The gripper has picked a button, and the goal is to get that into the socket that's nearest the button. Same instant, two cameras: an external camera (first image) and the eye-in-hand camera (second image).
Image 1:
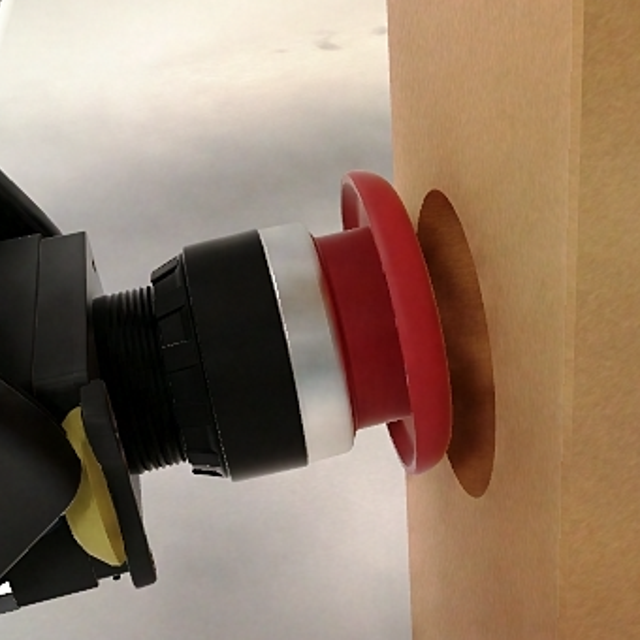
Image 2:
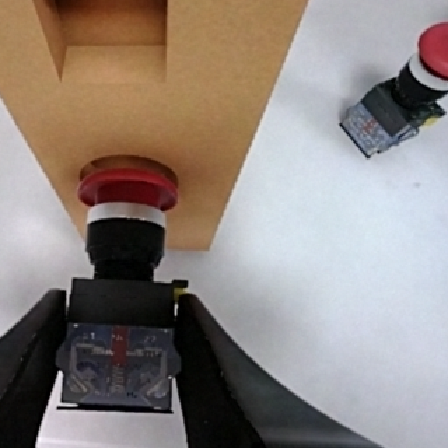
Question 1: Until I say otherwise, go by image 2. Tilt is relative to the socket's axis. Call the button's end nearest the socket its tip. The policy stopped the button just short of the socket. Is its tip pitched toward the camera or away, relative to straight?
Its tip is pitched toward the camera.
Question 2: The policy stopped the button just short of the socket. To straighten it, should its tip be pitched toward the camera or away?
Its tip should be pitched away from the camera.
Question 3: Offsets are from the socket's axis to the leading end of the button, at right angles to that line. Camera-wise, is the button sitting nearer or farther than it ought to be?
nearer
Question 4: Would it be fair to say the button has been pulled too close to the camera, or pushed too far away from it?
pulled
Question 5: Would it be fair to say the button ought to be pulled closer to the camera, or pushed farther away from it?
pushed
